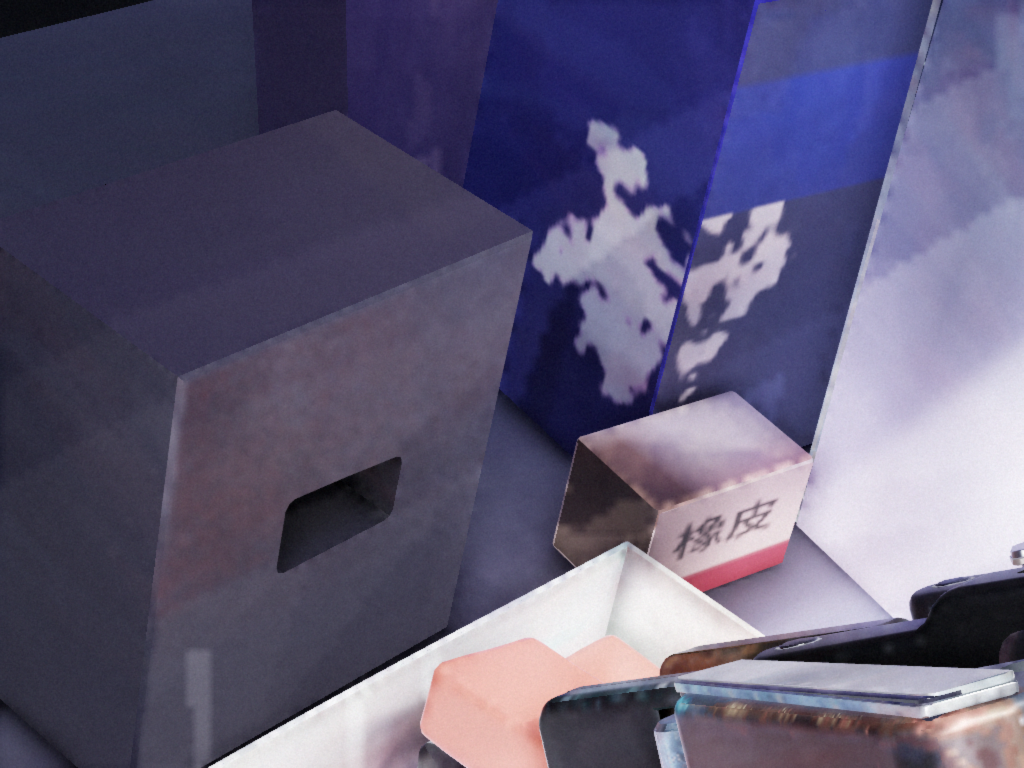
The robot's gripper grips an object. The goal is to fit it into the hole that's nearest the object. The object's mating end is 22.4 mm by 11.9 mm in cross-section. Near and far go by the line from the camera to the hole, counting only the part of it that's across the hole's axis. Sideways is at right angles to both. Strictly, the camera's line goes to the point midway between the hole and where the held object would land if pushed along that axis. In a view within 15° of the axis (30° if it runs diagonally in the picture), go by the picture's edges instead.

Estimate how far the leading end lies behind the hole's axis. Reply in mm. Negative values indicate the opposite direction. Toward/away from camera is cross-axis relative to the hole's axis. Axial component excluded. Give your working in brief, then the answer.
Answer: Leading end at (474, 678), hole at (340, 510)
Gap along the axis ≈ 30.9 mm
Pushed straight in, it lands at (321, 562)
Its miss has a component of 15.1 px away from the viewer
Scale that way ≈ 3.46 px/mm
Offset = 15.1 / 3.46 = 4.4 mm
Answer: 4.4

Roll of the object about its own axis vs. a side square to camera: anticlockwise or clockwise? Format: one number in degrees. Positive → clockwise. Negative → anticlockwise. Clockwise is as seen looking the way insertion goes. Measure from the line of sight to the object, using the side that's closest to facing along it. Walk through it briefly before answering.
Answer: Across its leading end, its midline runs from (464, 713) to (484, 642)
Square to the camera, that would run from (450, 713) to (497, 642)
So it's rolled about 34° anticlockwise
Answer: -34

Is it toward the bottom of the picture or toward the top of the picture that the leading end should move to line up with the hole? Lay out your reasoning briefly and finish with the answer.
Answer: Leading end at (474, 678), hole at (340, 510)
Gap along the axis ≈ 30.9 mm
Pushed straight in, it lands at (321, 562)
Its miss has a component of 53.3 px toward the bottom of the picture
Scale that way ≈ 6.91 px/mm
Offset = 53.3 / 6.91 = 7.7 mm
Answer: up

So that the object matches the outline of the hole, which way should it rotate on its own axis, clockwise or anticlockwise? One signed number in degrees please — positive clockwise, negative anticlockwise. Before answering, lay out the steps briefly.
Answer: Across its leading end, its midline runs from (464, 713) to (484, 642)
Matched to the hole, that would run from (469, 710) to (478, 644)
So it's rolled about 11° clockwise
Answer: -11

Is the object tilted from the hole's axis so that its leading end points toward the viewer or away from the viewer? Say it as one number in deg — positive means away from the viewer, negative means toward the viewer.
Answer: 4

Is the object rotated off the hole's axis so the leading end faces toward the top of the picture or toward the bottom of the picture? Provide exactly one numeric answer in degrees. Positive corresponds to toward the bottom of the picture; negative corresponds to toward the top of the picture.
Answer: 3

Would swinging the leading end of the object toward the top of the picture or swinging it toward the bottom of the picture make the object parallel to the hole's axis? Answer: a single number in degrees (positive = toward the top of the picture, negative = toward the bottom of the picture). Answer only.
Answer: 3

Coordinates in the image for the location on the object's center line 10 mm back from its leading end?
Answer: (527, 713)

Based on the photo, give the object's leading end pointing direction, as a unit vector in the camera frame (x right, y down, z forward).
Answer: [-0.74, -0.42, 0.53]

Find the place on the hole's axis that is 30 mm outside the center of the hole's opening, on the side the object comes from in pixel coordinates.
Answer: (491, 621)

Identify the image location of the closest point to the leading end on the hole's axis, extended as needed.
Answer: (496, 625)

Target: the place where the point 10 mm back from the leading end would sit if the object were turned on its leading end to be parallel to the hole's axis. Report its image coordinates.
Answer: (526, 717)

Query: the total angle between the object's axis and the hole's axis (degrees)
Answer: 5 degrees
